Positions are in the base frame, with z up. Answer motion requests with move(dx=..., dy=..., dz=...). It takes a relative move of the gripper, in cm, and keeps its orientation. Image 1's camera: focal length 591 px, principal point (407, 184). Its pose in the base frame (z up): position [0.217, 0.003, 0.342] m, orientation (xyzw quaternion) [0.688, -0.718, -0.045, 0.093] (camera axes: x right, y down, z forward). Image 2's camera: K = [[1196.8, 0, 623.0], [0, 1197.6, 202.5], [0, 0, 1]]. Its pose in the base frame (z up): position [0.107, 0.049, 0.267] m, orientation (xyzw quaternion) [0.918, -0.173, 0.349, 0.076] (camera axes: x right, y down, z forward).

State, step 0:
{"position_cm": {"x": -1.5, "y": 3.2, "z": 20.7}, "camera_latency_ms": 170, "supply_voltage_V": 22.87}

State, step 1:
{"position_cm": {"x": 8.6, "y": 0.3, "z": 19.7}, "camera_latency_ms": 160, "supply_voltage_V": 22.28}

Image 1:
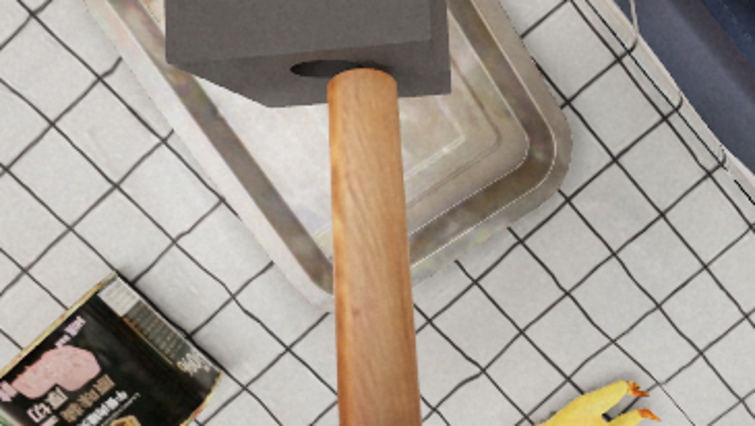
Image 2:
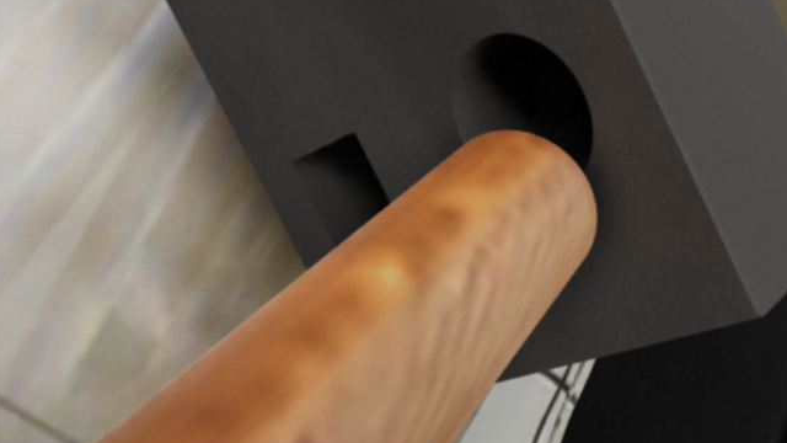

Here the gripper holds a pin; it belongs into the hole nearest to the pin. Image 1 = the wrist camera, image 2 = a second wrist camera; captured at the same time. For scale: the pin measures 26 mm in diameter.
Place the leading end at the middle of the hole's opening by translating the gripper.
move(dx=0.6, dy=1.3, dz=-0.2)

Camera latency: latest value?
160 ms

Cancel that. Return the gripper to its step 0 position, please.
move(dx=-10.1, dy=2.9, dz=1.0)

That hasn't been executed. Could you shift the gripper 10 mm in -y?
move(dx=0.0, dy=-1.0, dz=0.0)
